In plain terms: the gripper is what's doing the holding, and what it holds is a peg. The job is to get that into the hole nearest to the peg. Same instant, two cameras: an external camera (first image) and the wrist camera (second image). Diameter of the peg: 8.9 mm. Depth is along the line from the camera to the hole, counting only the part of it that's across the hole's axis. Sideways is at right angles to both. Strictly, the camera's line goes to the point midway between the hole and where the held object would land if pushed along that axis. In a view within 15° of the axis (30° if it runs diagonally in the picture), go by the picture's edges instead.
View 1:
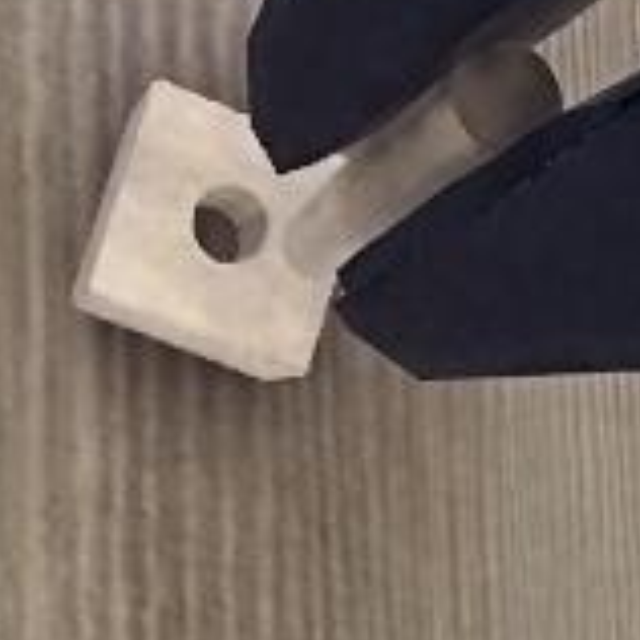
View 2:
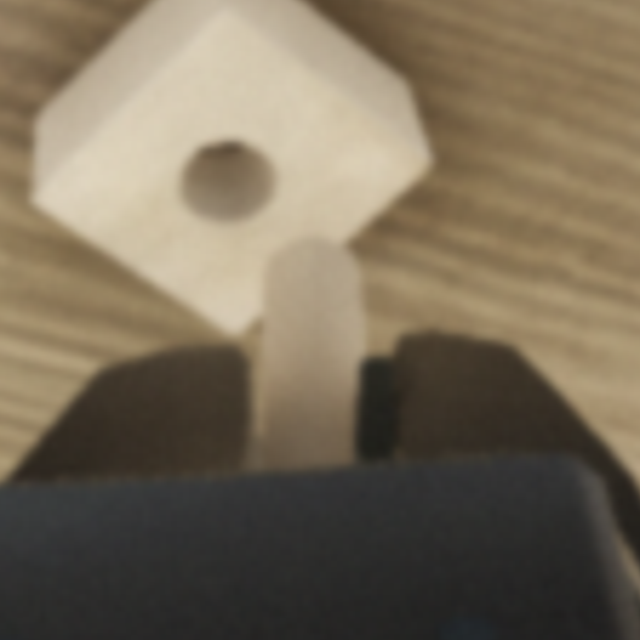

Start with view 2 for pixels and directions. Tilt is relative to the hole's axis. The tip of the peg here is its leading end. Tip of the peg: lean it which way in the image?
Left

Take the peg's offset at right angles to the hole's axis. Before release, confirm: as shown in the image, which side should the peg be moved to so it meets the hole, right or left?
Left

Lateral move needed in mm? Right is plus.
-6.8 mm

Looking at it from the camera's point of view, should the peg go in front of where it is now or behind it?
behind
